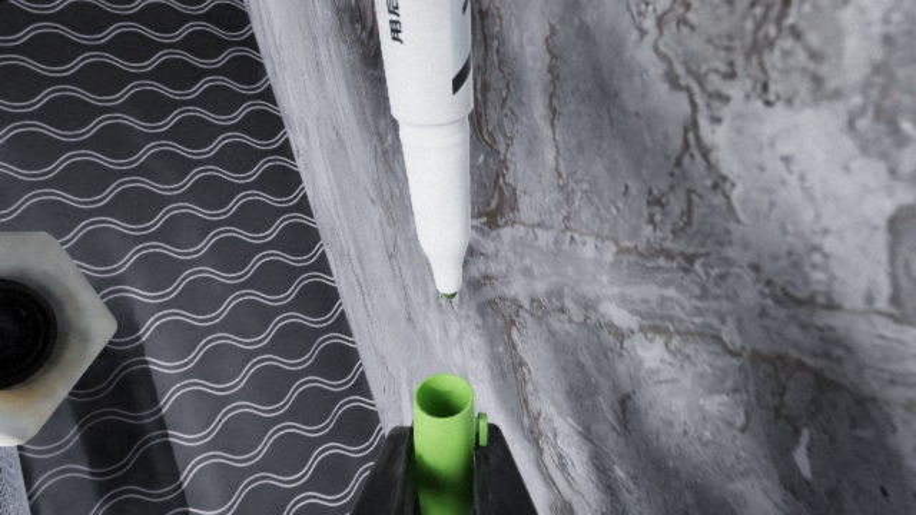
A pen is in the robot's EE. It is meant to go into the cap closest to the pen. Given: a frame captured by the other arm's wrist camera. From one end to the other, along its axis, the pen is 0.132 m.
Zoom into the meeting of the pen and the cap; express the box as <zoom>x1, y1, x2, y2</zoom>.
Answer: <zoom>260, 40, 670, 450</zoom>
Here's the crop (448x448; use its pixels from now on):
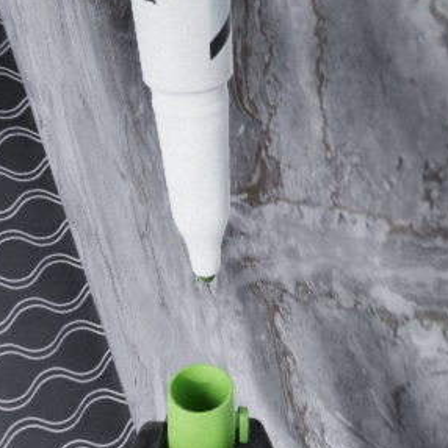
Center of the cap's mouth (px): [200, 387]
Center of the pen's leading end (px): [207, 281]
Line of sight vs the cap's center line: 41°
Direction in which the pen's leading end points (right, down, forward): [0.06, 0.77, 0.63]
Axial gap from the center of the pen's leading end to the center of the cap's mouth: 18.5 mm
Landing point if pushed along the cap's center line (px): [209, 366]
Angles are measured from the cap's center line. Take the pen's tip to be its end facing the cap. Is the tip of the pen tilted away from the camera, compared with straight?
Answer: Yes
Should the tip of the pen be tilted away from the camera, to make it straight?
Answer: No
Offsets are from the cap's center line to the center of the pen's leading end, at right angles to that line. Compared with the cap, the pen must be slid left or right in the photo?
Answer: Left
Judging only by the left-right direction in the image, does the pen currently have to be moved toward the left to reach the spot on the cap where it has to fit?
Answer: Yes
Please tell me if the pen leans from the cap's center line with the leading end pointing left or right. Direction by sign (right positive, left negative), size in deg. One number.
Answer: +3
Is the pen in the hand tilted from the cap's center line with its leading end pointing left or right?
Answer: Right
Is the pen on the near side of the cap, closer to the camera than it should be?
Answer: No
